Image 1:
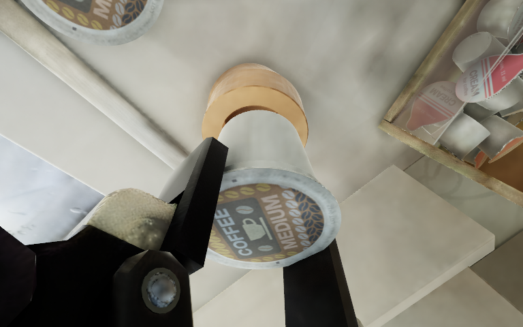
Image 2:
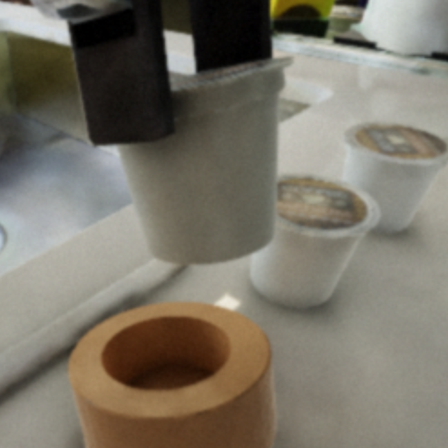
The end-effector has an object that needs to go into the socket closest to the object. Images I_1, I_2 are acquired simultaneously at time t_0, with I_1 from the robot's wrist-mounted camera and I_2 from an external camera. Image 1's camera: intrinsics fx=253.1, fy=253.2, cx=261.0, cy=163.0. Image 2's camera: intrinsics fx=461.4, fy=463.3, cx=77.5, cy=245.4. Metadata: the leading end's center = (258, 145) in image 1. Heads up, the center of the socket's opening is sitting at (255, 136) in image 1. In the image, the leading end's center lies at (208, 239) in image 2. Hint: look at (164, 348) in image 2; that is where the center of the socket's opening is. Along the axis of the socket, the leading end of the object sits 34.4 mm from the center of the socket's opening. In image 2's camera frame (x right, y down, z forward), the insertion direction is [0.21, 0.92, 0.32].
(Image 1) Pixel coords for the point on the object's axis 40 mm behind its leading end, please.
(260, 216)

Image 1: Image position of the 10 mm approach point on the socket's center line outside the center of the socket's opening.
(254, 146)

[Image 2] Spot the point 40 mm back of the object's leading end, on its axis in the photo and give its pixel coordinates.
(189, 99)

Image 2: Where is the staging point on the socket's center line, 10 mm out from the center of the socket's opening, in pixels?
(159, 321)

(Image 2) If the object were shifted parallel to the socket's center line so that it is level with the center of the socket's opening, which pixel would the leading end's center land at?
(221, 340)

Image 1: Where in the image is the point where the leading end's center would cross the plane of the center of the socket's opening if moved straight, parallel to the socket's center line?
(259, 109)
